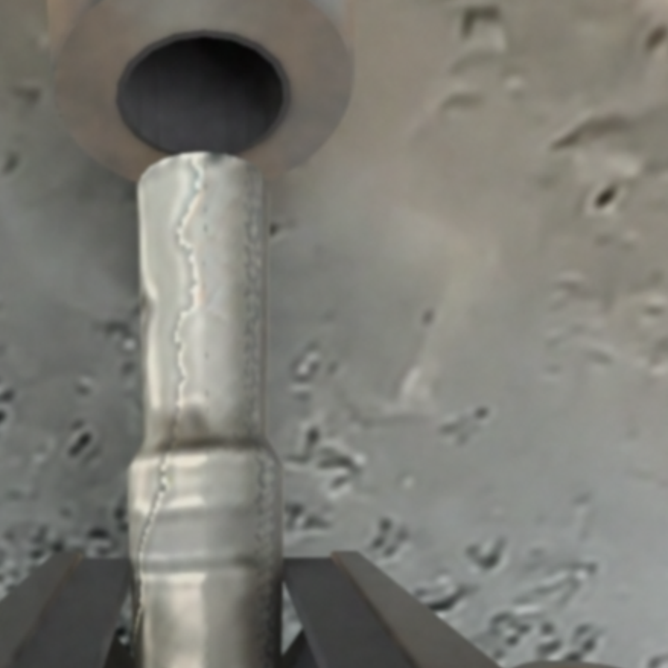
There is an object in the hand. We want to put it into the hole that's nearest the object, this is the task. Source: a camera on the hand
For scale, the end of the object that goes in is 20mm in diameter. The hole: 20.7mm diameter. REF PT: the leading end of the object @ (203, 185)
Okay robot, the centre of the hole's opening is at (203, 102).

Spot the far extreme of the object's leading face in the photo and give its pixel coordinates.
(204, 216)
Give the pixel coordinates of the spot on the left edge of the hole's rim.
(123, 104)
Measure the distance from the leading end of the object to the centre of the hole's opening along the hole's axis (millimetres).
8.7 mm
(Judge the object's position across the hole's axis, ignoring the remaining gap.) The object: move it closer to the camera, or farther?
Closer
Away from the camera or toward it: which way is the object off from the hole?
away
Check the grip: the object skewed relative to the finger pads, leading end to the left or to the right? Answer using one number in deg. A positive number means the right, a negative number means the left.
0
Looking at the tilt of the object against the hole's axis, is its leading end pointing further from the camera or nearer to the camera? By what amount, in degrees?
nearer, 7°
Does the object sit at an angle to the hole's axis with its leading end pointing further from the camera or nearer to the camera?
nearer
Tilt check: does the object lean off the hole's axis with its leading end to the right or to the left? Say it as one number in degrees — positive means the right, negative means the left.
1
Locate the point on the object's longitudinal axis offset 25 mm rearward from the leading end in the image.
(205, 387)
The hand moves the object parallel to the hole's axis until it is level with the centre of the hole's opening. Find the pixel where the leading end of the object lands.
(201, 115)
